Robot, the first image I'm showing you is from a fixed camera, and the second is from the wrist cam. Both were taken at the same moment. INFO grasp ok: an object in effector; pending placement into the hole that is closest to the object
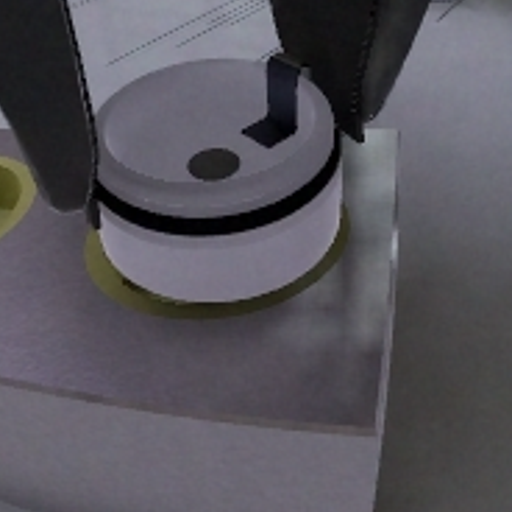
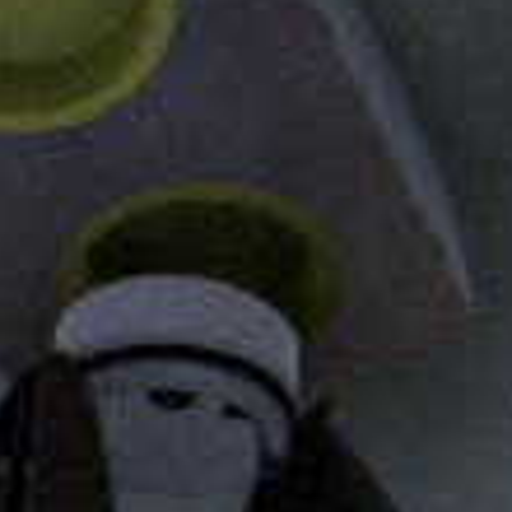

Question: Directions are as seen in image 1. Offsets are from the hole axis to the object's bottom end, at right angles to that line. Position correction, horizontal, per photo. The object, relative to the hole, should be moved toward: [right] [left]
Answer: Left

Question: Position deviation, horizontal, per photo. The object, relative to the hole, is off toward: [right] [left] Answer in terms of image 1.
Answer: Right

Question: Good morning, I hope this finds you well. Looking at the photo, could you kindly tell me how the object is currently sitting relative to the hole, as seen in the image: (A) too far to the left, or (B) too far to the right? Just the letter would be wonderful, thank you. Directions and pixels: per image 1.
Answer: B

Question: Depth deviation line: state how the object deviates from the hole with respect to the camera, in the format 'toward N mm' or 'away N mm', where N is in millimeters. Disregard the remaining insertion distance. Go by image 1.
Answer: toward 4.8 mm

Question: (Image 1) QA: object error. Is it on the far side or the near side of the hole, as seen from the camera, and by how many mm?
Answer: Near side, 4.8 mm

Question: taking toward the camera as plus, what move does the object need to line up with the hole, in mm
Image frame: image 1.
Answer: -4.8 mm

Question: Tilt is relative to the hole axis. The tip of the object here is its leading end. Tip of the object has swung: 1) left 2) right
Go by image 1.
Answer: 1

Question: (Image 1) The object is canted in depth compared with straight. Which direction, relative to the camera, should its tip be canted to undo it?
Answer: Toward the camera
